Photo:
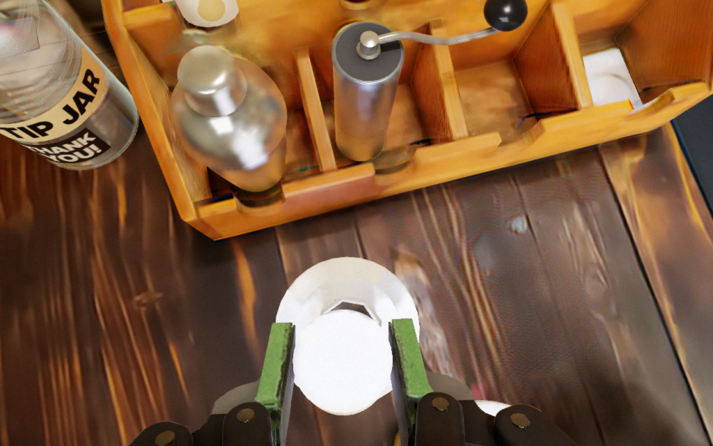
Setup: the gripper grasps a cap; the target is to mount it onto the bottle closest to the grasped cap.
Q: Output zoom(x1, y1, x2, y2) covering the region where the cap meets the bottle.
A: zoom(230, 196, 480, 446)
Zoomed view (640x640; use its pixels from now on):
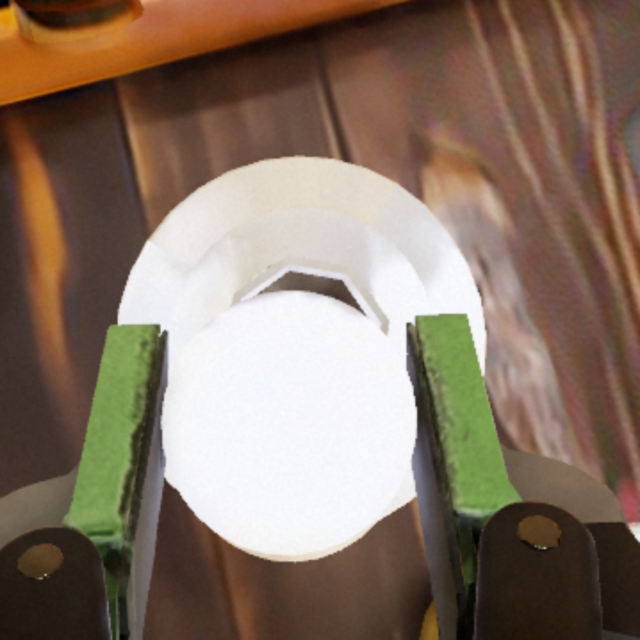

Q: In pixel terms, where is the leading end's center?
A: (292, 436)

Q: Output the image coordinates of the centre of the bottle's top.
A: (305, 341)

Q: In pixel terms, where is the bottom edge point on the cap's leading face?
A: (291, 561)

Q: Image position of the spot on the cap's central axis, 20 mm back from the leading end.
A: (288, 414)

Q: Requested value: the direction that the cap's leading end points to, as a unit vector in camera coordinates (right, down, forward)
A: [0.00, 0.45, 0.90]

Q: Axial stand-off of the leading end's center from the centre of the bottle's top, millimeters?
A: Unclear when looking along the axis: about 10 to 29 mm. A side view would help.

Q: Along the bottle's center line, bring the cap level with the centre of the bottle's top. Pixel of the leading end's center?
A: (292, 428)

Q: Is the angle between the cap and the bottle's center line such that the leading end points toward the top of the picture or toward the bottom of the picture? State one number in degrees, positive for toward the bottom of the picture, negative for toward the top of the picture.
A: +12.8

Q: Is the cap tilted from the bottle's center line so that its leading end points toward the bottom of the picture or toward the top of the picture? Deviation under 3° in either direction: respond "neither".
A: down

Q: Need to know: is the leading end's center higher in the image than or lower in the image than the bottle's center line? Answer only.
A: lower

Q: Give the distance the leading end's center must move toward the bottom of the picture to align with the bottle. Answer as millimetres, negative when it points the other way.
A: -13
